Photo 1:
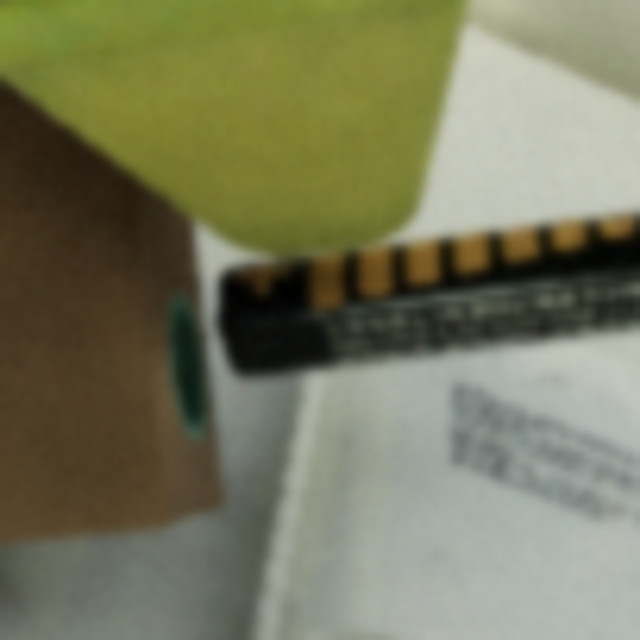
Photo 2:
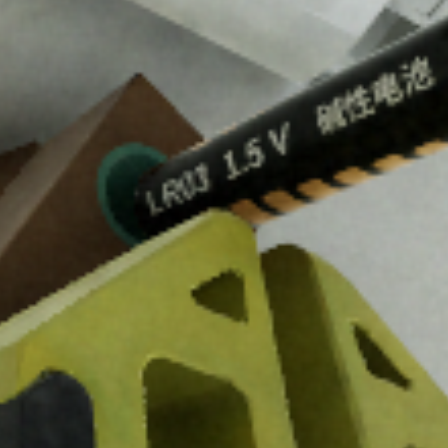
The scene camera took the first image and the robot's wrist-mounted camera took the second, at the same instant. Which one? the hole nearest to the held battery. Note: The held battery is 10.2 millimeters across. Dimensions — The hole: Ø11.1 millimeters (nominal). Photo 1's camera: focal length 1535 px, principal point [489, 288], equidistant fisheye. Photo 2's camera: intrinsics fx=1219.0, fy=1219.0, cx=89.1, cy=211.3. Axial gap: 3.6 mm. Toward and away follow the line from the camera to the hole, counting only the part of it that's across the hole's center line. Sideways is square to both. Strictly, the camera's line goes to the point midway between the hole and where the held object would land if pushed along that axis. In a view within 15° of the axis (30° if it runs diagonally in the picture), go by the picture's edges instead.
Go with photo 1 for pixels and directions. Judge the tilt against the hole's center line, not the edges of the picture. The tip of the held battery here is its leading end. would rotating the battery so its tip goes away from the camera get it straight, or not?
no
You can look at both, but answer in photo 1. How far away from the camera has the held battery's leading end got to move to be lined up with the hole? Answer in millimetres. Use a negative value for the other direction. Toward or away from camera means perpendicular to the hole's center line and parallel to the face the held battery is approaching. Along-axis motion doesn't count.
+1.2
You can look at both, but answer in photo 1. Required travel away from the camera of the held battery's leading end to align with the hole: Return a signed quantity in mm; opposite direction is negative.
+1.2
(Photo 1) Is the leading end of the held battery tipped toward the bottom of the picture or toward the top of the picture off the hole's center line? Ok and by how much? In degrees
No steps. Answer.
Down, 1 degree
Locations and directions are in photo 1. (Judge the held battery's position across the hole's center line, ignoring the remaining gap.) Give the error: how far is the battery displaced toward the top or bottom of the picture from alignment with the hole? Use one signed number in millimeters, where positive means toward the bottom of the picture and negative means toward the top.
-3.3 mm
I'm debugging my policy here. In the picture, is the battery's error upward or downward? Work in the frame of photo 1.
Upward
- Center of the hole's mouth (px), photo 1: [188, 366]
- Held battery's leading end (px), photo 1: [219, 325]
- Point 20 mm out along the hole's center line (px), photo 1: [408, 340]
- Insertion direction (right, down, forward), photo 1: [-0.99, 0.12, 0.02]
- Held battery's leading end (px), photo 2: [162, 215]
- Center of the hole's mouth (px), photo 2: [146, 198]
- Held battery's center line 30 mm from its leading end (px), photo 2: [372, 117]
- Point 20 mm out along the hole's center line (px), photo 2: [262, 127]
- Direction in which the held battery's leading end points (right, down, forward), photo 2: [-0.58, 0.29, 0.76]
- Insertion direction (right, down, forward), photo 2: [-0.54, 0.34, 0.77]
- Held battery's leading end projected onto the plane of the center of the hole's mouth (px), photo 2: [143, 226]
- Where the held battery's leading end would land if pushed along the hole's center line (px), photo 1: [180, 330]
